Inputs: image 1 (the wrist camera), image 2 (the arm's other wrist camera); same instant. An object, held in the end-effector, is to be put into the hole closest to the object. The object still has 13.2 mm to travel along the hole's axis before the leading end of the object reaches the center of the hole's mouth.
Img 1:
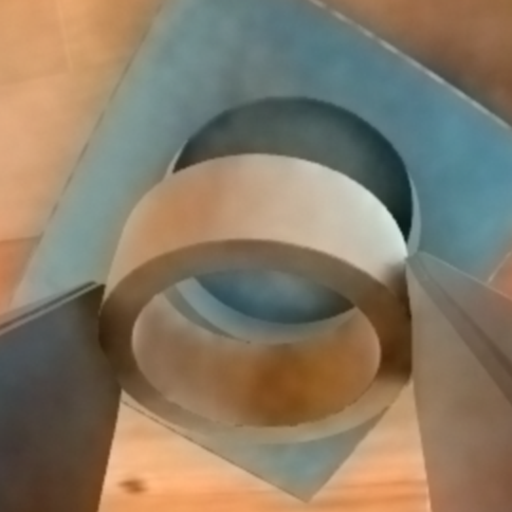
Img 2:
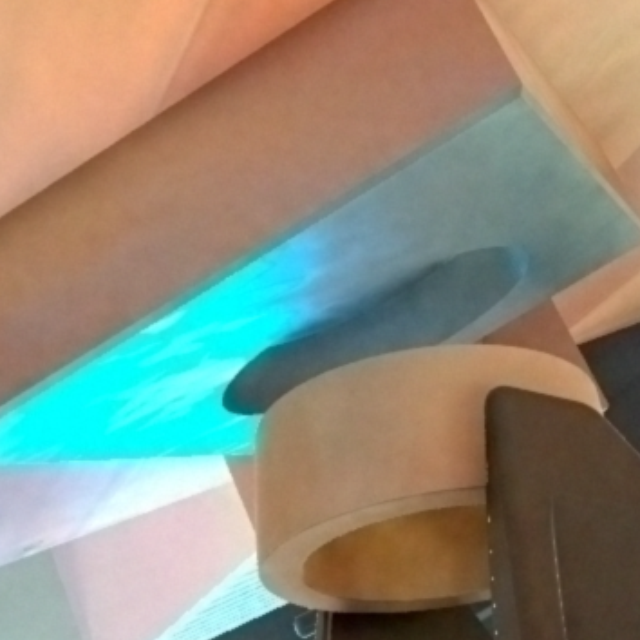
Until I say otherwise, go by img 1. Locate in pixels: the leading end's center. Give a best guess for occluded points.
(262, 272)
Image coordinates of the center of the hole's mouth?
(287, 229)
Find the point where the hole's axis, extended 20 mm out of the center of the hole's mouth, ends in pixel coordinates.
(281, 278)
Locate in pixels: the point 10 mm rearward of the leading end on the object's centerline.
(257, 327)
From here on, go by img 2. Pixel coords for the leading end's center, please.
(429, 426)
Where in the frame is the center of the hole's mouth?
(381, 334)
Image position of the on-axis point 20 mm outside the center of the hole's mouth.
(453, 485)
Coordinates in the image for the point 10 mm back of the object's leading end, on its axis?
(439, 510)
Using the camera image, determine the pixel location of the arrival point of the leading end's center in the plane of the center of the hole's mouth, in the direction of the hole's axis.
(381, 326)
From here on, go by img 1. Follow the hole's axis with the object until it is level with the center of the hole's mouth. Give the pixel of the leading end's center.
(268, 240)
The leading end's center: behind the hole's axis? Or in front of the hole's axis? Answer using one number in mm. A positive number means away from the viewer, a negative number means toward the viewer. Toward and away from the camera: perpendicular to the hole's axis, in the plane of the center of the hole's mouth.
2.3
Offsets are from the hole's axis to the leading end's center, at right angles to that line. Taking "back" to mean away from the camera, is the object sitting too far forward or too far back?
too far back
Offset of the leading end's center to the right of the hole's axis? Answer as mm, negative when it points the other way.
-2.6
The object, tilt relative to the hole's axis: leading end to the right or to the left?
left
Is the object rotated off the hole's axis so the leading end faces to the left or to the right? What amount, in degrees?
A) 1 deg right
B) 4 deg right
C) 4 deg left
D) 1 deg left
C
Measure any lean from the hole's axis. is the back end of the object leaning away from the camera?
yes
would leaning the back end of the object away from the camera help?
no
